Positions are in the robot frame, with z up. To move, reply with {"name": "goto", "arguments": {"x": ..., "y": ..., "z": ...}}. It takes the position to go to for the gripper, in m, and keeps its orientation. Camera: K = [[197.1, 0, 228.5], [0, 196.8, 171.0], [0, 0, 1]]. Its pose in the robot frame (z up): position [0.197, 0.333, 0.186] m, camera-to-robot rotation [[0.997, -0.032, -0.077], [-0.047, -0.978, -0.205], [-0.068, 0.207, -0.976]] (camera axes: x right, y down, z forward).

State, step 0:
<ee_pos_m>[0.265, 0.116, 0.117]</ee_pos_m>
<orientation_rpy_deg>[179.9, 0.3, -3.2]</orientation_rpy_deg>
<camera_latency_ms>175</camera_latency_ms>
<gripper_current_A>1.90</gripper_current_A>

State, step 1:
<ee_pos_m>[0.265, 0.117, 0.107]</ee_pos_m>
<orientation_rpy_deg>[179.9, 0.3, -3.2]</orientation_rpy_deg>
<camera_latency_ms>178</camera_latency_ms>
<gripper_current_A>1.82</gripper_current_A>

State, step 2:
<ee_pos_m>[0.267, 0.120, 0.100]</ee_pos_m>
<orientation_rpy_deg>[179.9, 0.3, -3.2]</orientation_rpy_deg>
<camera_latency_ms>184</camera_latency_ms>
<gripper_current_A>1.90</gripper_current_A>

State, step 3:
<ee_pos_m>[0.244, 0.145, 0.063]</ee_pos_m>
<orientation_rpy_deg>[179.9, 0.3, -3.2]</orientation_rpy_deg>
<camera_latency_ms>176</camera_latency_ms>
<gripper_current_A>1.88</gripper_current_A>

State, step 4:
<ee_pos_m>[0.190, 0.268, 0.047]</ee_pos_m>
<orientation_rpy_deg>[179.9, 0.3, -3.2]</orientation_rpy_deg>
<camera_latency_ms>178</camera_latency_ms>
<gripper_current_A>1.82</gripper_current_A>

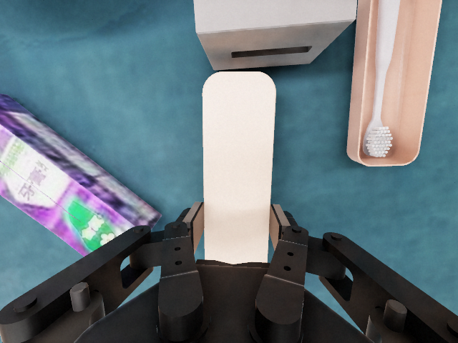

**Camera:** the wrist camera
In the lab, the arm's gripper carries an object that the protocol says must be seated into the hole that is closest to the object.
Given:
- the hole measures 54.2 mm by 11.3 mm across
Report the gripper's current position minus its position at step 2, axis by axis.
[-0.077, 0.148, -0.053]

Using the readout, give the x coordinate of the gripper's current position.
0.190 m
